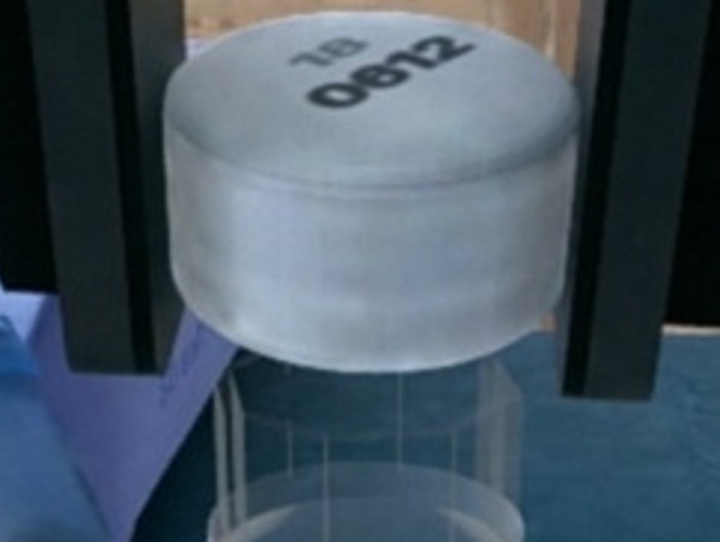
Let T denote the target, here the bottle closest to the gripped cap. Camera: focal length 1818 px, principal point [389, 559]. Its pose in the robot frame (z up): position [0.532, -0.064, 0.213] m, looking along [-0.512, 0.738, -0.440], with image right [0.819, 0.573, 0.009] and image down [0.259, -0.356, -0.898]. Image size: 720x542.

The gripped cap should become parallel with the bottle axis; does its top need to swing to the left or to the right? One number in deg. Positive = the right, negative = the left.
-0.9
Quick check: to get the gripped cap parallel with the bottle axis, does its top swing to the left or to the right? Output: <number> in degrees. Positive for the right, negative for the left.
-0.9
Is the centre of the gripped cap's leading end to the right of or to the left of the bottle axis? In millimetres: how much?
Right, 0.3 mm
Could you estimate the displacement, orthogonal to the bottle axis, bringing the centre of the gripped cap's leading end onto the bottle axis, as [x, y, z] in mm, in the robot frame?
[-0.1, -0.4, 0.0]
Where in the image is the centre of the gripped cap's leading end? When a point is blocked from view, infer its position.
[369, 277]
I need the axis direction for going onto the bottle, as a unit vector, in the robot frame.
[0.00, 0.00, -1.00]
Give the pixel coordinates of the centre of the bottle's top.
[365, 383]
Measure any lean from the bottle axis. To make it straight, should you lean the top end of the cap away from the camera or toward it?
away
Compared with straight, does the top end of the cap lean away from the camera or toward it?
toward
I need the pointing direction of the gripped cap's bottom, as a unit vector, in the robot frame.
[-0.13, 0.15, -0.98]
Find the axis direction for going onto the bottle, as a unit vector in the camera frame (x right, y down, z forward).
[-0.01, 0.90, 0.44]
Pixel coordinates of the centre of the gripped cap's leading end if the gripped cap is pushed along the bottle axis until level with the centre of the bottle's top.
[369, 382]
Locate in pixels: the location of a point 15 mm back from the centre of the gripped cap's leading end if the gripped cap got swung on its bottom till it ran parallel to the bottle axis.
[370, 82]
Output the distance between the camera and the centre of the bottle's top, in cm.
14.6 cm
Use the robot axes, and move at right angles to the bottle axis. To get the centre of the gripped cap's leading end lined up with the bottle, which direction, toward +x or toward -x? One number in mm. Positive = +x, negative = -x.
-0.1
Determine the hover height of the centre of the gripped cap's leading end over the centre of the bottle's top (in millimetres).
8.6 mm
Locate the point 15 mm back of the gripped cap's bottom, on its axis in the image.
[373, 94]
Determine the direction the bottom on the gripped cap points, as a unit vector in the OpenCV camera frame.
[-0.03, 0.79, 0.61]
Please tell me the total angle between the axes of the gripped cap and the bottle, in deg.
11.3°
